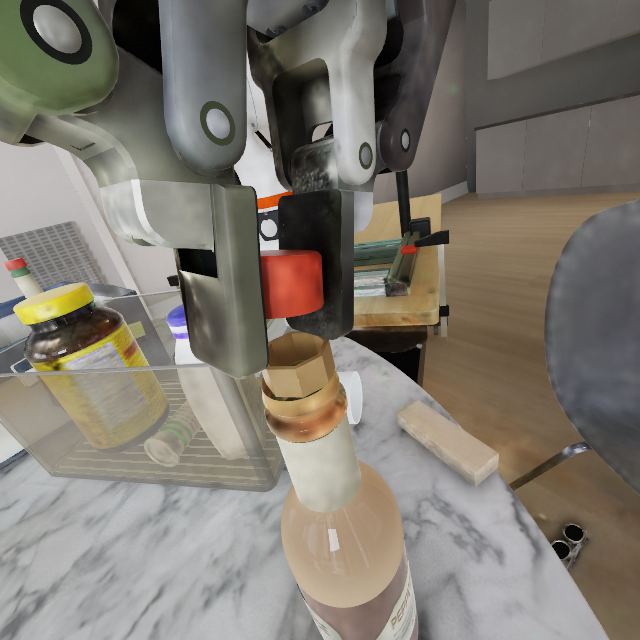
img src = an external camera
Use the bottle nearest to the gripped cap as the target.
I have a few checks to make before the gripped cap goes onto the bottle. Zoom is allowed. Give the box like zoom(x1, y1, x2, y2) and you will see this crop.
zoom(180, 210, 380, 410)
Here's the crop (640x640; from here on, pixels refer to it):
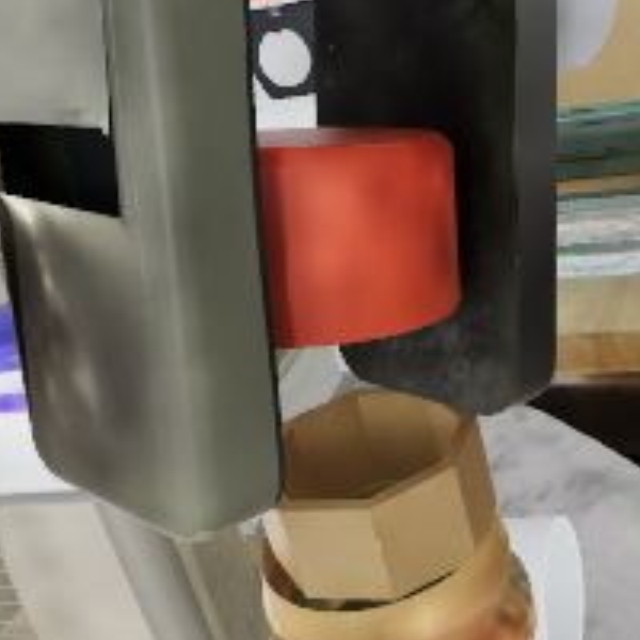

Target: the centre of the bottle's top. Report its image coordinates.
[361, 442]

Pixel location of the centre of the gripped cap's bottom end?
[308, 306]

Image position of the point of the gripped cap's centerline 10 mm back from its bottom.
[300, 178]

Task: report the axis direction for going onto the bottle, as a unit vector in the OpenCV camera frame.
[0.21, 0.87, 0.44]

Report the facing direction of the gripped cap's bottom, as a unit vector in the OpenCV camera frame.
[0.02, 0.96, 0.27]

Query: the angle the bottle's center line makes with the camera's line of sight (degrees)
60.2 degrees

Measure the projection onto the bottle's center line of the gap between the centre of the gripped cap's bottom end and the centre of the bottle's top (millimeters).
15.8 mm

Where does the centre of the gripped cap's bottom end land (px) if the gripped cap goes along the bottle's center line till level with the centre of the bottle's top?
[357, 472]

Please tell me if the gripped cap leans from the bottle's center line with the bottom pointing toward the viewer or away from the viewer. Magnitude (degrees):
Toward, 8.9 degrees

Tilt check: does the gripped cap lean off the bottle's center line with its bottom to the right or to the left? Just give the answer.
Left

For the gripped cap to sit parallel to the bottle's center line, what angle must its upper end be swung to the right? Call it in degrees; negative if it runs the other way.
-12.9

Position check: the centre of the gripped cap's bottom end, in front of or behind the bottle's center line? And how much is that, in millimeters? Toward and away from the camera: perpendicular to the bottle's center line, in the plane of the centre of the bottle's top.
In front, 4.7 mm

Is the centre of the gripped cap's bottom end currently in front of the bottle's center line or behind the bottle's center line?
In front
